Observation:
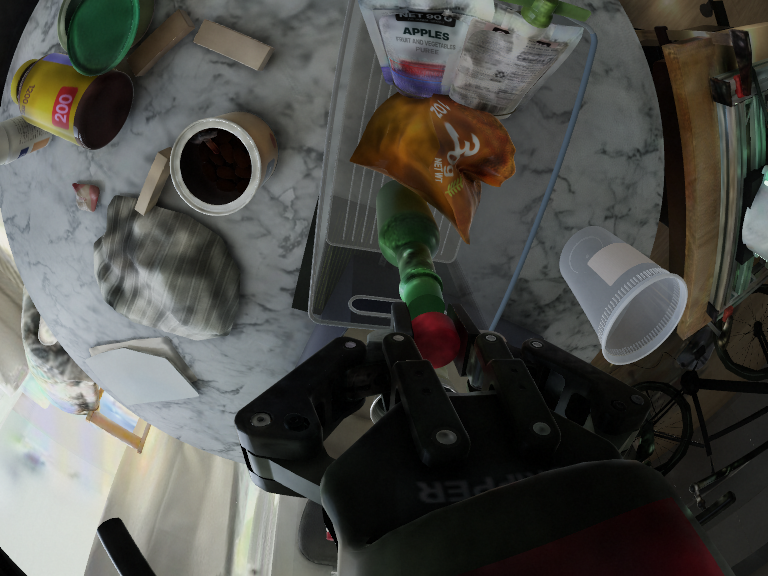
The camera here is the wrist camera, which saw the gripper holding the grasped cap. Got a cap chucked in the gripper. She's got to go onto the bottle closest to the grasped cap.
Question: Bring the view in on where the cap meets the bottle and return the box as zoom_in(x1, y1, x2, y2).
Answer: zoom_in(360, 240, 500, 380)
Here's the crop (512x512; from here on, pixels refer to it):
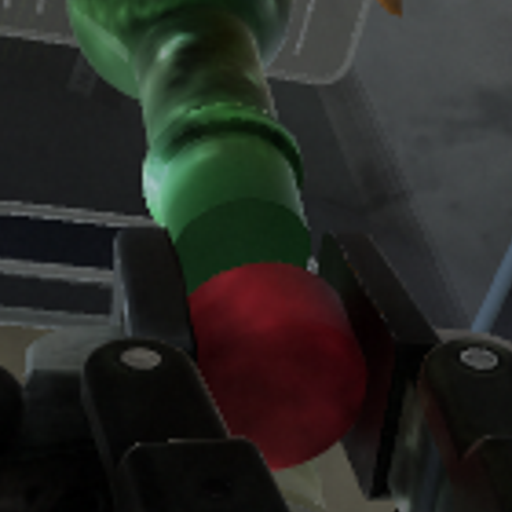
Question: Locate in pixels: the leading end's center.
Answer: (256, 338)
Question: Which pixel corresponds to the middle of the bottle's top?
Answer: (241, 256)
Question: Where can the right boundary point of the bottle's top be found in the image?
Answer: (311, 240)
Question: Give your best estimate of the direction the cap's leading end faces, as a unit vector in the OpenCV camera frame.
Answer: [-0.06, -0.46, 0.88]
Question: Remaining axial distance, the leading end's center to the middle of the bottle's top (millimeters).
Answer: 23 mm
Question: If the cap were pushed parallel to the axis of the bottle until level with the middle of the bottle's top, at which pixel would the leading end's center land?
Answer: (233, 233)
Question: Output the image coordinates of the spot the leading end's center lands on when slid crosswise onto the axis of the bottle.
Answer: (265, 363)
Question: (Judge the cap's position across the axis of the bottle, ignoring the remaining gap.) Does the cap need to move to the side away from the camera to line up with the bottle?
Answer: Yes
